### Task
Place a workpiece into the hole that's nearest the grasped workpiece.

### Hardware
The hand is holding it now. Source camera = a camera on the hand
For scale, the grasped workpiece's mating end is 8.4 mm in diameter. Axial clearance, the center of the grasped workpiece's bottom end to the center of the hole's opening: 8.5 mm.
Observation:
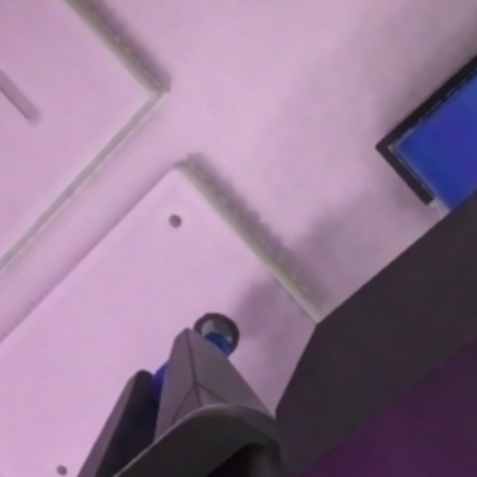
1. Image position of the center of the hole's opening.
(216, 335)

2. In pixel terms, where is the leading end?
(215, 347)

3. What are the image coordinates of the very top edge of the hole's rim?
(215, 319)

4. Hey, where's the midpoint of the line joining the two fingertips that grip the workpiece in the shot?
(175, 366)

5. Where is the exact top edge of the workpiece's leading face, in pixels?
(215, 331)

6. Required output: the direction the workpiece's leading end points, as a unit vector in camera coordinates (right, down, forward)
[0.21, -0.27, 0.94]

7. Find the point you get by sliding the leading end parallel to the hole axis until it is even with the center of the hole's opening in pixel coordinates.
(226, 334)

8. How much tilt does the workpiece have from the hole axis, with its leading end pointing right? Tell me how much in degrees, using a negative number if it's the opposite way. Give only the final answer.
-1

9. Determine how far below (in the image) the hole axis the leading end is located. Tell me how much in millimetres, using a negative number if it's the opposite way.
-0.4
